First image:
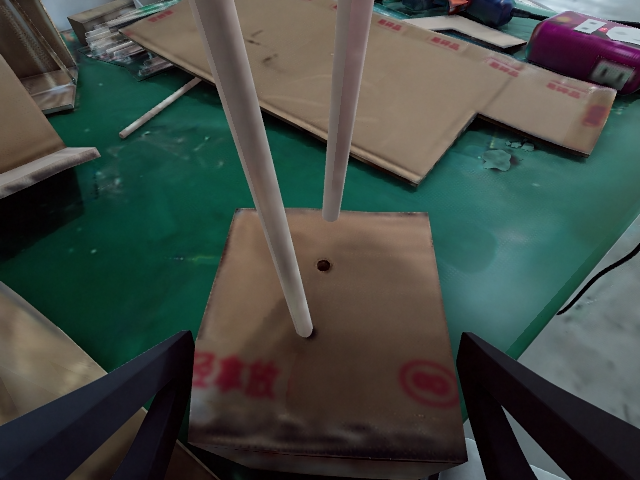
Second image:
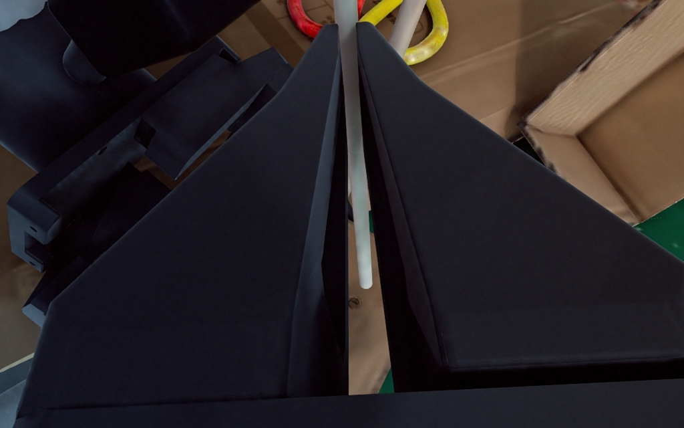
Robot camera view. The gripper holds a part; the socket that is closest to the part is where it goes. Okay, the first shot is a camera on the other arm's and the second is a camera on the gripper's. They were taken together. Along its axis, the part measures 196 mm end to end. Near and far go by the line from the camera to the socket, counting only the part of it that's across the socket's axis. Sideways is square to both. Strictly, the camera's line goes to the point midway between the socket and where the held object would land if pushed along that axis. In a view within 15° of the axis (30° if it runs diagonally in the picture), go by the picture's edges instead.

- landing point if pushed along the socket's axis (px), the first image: [330, 263]

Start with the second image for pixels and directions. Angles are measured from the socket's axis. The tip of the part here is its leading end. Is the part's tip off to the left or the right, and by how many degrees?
The right, 15.3°

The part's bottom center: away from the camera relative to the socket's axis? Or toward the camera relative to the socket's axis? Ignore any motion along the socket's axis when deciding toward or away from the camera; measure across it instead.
toward
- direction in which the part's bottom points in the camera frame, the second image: [0.08, 0.61, 0.79]
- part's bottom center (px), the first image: [330, 215]
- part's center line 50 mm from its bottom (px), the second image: [359, 198]
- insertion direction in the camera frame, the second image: [-0.19, 0.55, 0.82]
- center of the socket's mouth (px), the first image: [323, 265]
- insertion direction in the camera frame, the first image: [0.03, 0.63, 0.77]
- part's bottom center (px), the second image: [366, 284]
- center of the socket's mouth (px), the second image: [354, 302]
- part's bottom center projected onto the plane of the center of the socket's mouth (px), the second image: [353, 307]
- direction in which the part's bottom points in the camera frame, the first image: [-0.03, 0.41, 0.91]
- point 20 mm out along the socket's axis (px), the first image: [322, 224]
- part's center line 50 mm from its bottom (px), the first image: [349, 54]
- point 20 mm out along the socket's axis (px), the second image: [365, 281]
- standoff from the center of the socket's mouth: 2.29 cm
